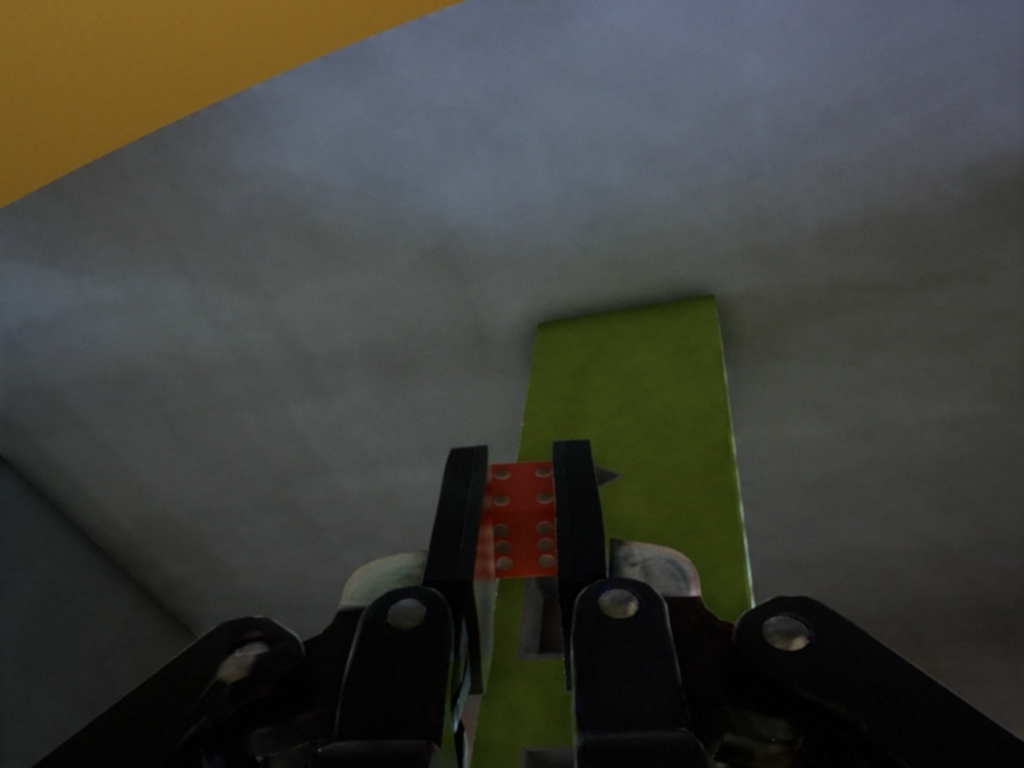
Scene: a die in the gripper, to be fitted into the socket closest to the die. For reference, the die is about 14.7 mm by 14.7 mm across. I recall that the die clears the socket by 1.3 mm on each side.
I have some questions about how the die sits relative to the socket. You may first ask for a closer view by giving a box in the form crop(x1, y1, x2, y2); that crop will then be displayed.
crop(390, 440, 650, 700)
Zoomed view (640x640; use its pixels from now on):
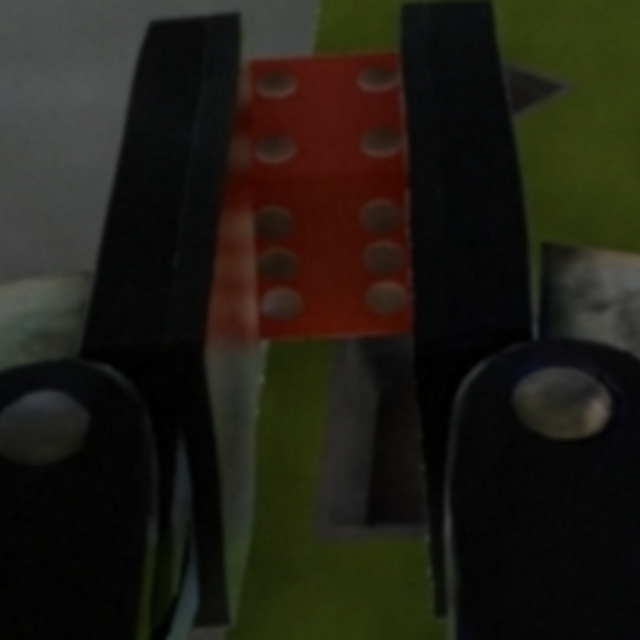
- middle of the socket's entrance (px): [446, 418]
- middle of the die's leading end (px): [335, 270]
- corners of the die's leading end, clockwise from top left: [239, 210], [429, 200], [441, 336], [233, 347]
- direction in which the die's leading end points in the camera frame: [0.07, 0.86, 0.50]
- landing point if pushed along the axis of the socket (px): [389, 383]
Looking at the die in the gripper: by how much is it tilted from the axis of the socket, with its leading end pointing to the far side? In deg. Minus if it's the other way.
-6.7
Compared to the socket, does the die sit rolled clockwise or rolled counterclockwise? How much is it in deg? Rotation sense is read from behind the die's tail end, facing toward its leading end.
9.2 degrees counterclockwise
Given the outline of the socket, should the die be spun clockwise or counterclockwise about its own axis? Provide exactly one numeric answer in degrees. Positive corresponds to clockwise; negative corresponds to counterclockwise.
9.2
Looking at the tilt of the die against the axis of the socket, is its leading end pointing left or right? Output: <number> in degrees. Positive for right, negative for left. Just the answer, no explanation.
-15.4
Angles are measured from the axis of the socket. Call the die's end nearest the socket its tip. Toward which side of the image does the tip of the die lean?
Left
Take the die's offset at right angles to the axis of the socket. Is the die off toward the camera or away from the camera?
away from the camera
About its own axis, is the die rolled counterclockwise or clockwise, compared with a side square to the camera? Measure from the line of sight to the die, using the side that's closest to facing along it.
clockwise
